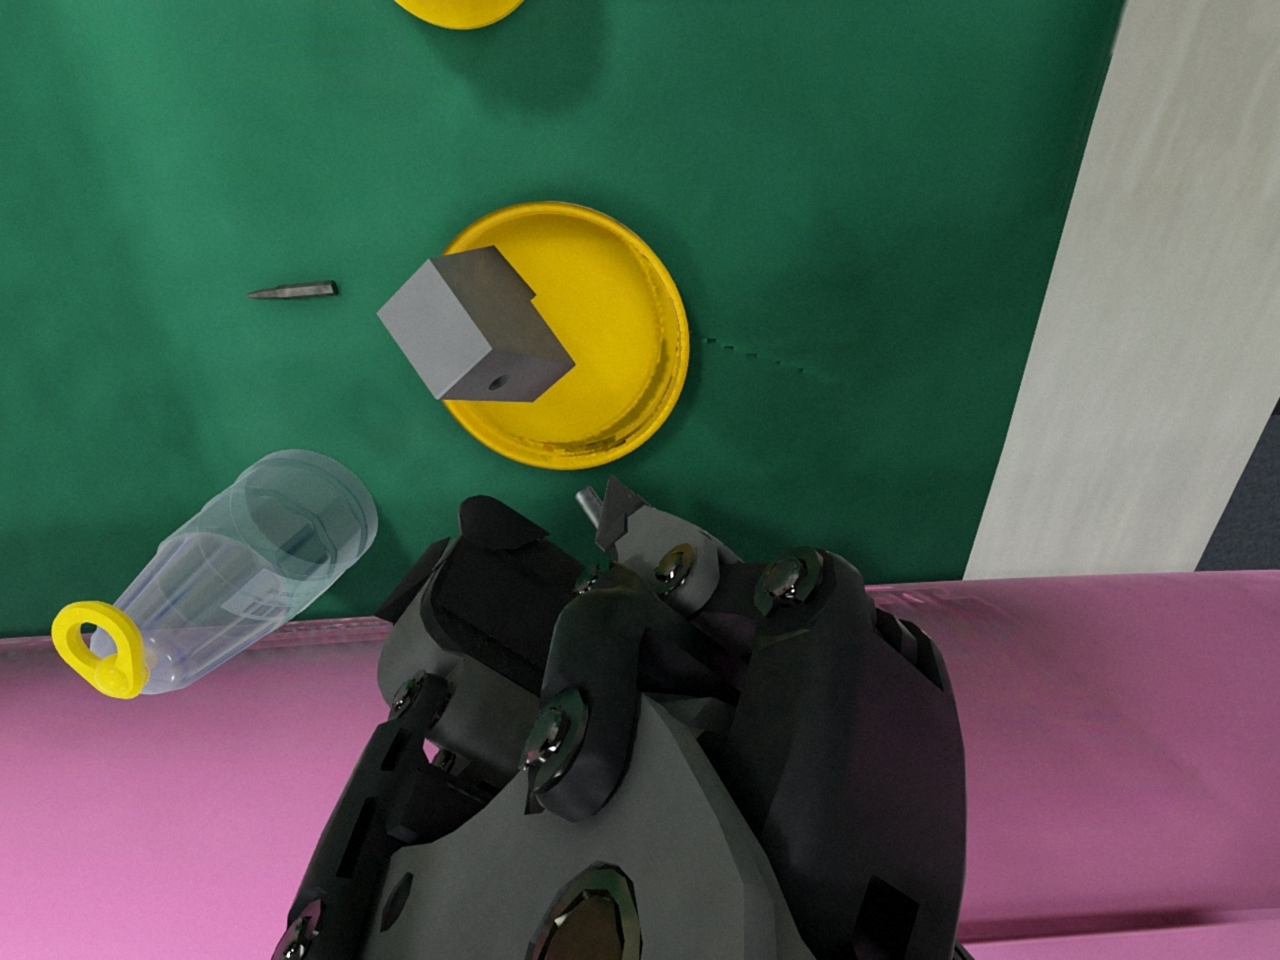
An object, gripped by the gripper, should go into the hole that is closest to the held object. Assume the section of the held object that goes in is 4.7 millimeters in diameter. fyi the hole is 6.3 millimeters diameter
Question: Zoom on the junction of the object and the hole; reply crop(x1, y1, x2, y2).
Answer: crop(460, 340, 680, 560)
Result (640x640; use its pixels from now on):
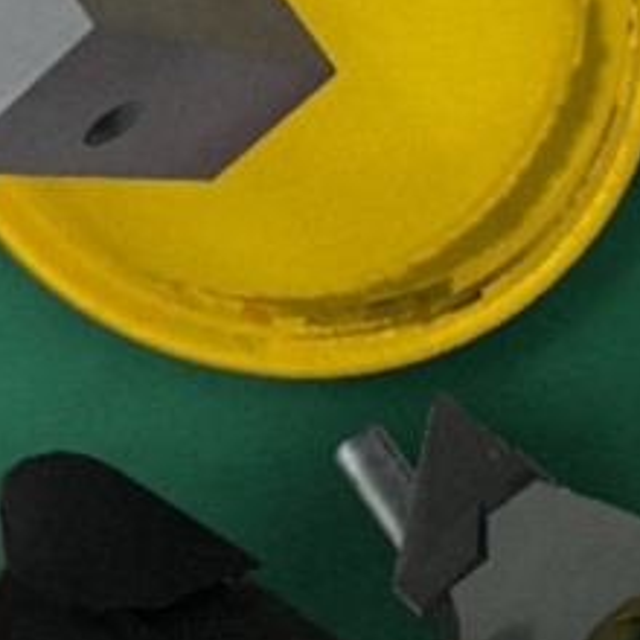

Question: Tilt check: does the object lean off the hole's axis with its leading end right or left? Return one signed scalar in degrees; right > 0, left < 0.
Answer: 0

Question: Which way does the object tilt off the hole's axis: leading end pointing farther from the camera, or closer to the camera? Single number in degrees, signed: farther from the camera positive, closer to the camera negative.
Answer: -1
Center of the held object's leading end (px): (355, 438)
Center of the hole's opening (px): (115, 122)
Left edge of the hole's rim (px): (83, 144)
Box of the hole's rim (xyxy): [82, 98, 148, 146]
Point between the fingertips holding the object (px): (433, 544)
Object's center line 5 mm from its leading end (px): (390, 488)
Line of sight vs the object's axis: 84 degrees
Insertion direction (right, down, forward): [-0.58, -0.81, 0.07]
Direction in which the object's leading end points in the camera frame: [-0.58, -0.81, 0.06]

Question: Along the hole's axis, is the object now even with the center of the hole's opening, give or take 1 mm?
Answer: No
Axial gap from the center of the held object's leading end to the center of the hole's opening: 33.0 mm
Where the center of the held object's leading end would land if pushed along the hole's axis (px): (129, 119)
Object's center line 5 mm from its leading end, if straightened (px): (389, 488)
